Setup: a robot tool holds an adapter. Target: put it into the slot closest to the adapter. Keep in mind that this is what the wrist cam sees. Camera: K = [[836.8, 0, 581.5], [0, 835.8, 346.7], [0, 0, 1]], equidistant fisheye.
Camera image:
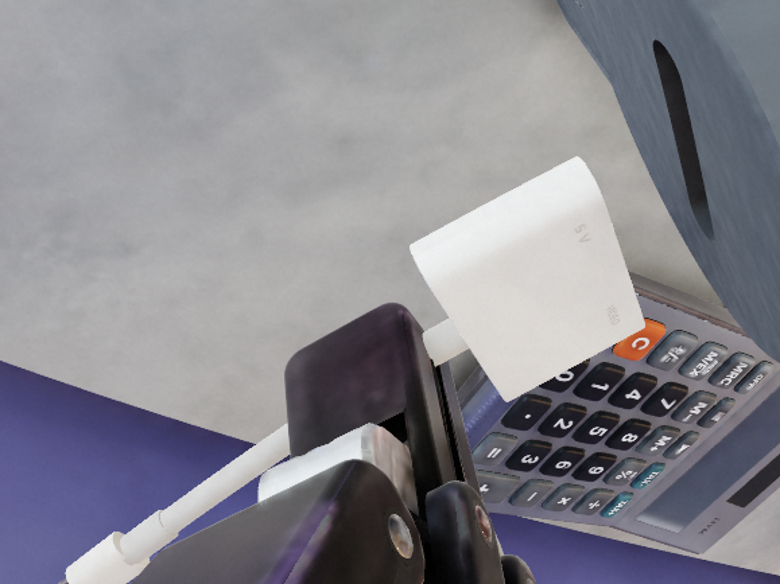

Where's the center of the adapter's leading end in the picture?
(614, 249)
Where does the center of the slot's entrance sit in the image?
(686, 149)
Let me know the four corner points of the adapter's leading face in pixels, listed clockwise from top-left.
(572, 146), (597, 180), (649, 334), (627, 302)
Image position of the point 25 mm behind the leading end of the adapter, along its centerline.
(467, 328)
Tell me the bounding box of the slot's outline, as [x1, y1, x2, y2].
[653, 41, 713, 242]
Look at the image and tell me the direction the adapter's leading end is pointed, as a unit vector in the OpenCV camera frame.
[0.88, -0.48, 0.05]
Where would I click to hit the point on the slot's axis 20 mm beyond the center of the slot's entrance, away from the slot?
(564, 205)
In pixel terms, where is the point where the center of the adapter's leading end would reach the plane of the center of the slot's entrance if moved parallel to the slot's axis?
(708, 205)
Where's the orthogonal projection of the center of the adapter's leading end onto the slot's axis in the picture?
(590, 193)
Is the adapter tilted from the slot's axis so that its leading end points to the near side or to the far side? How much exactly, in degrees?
2 degrees to the far side
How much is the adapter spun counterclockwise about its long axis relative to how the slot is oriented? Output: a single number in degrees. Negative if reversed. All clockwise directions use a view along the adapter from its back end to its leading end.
-3
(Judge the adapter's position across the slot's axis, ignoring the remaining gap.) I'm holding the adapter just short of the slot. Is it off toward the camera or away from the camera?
It's off away from the camera.
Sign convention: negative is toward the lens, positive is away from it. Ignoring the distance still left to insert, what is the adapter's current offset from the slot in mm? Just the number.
3.0
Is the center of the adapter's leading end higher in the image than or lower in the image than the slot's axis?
Lower
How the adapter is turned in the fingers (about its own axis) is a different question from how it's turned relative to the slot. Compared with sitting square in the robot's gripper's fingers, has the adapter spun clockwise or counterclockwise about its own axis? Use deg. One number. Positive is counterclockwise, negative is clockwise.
-4
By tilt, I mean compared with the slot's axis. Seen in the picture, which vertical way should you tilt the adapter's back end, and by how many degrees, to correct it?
Up, 3°
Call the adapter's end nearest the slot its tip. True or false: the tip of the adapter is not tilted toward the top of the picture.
False
